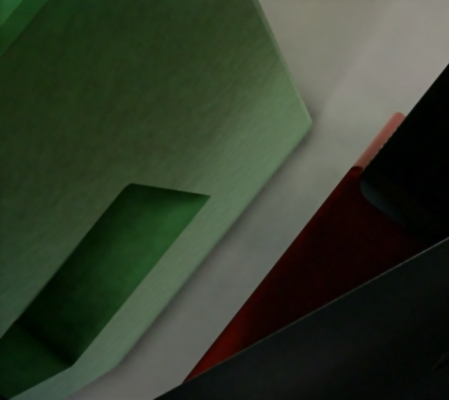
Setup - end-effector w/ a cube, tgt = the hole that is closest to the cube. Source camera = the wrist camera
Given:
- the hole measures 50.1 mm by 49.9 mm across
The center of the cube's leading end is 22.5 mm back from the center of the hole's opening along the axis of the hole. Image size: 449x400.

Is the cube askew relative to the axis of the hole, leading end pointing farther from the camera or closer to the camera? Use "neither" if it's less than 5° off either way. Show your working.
Leading end at (300, 231)
10 mm back along its center line: (343, 265)
If it were straight, that would be at (342, 266)
The difference has a component of 0.4 px farther from the camera
At about 0.82 px/mm, that's 0.4 / 0.82 = 0.5 mm
Its back end leans asin(0.5 / 10) = 3° that way, so its leading end points closer to the camera
Final answer: neither
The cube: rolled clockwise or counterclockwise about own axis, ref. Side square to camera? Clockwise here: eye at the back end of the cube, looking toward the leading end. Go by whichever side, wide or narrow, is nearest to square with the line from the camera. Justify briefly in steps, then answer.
Across its leading end, its midline runs from (231, 319) to (380, 129)
Square to the camera, that would run from (216, 338) to (380, 129)
So it's rolled about 26° counterclockwise
Final answer: counterclockwise
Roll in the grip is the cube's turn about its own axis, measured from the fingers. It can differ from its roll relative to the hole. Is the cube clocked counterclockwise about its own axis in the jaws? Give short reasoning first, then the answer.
Across its leading end, its midline runs from (231, 319) to (380, 129)
Square in the fingers, that would run from (227, 325) to (382, 127)
So it's rolled about 6° counterclockwise
Final answer: yes
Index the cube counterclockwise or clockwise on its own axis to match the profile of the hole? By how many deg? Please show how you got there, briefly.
Across its leading end, its midline runs from (231, 319) to (380, 129)
Matched to the hole, that would run from (218, 336) to (382, 128)
So it's rolled about 22° counterclockwise
Final answer: 22° clockwise
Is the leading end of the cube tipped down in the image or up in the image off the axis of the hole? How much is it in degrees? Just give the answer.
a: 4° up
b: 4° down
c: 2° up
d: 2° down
d
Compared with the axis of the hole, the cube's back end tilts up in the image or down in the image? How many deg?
2° up
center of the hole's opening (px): (94, 294)
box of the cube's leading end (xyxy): [173, 108, 397, 393]
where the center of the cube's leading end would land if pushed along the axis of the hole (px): (206, 155)
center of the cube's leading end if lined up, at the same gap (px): (187, 371)
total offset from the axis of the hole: 33.3 mm
